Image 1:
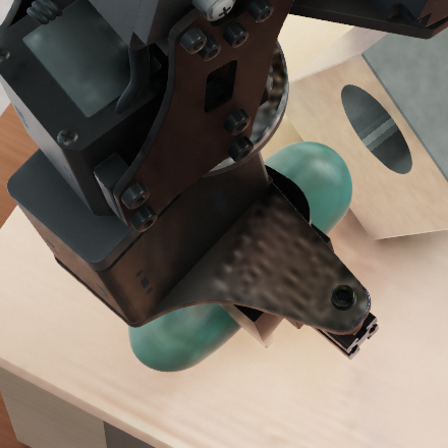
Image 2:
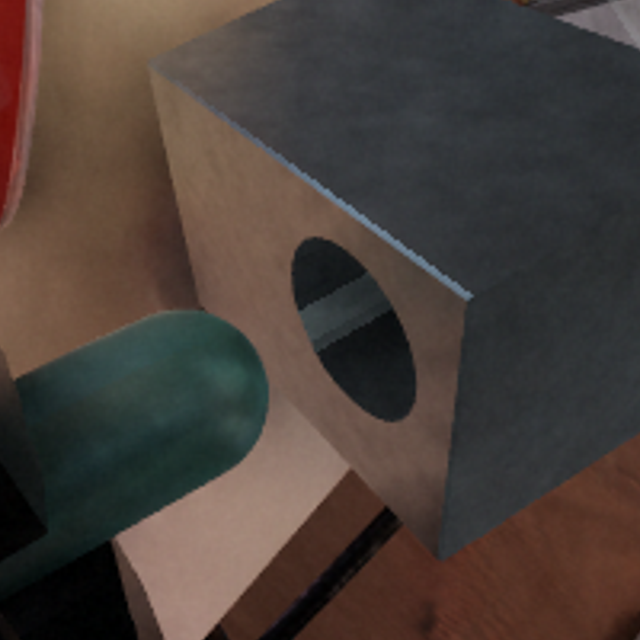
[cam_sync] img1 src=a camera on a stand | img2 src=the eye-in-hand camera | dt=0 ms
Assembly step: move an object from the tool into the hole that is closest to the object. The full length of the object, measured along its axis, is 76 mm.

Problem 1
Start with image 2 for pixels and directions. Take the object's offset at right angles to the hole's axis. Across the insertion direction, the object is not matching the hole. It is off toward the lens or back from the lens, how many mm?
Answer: Back from the lens, 2 mm.
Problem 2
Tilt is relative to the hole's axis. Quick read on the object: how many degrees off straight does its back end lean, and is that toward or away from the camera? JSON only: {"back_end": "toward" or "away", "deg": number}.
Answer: {"back_end": "away", "deg": 13}
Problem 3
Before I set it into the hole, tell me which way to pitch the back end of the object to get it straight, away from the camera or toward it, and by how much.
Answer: Toward the camera by 13°
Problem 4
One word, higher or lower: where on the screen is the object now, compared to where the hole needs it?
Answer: higher
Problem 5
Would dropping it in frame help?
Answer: Yes
